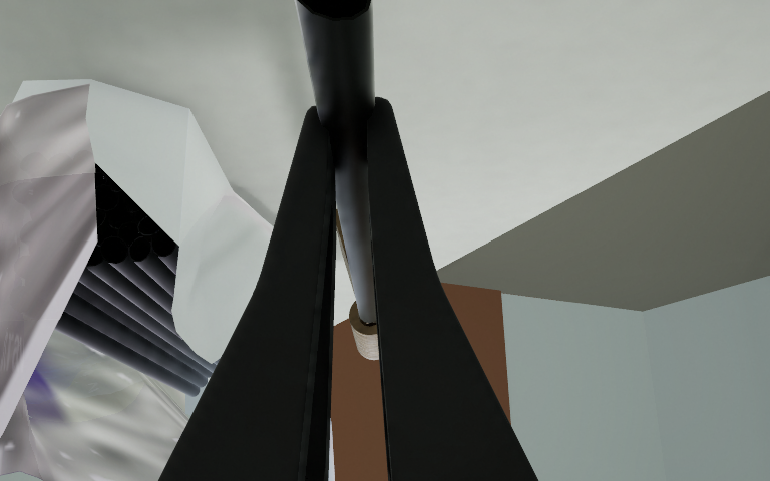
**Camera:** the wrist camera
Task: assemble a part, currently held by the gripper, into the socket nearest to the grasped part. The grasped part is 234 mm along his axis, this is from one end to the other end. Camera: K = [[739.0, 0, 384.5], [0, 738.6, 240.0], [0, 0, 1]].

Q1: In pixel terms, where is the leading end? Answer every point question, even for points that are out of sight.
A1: [369, 312]

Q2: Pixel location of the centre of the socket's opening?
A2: [369, 314]

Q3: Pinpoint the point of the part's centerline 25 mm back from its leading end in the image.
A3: [368, 302]

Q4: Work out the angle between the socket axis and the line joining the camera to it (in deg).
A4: 13

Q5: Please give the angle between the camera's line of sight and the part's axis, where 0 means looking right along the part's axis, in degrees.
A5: 9

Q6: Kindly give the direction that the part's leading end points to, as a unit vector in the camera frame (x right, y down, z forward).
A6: [0.00, 0.25, 0.97]

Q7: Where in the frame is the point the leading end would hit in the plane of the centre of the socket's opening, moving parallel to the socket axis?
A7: [369, 315]

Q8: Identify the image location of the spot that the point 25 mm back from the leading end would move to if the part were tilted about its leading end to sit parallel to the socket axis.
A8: [366, 297]

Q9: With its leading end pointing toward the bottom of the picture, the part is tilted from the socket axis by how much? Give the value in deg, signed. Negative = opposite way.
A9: -5

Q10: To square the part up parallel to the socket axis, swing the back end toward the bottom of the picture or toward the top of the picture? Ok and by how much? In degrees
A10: 5 deg up

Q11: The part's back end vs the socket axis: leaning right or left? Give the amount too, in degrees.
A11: 1 deg right
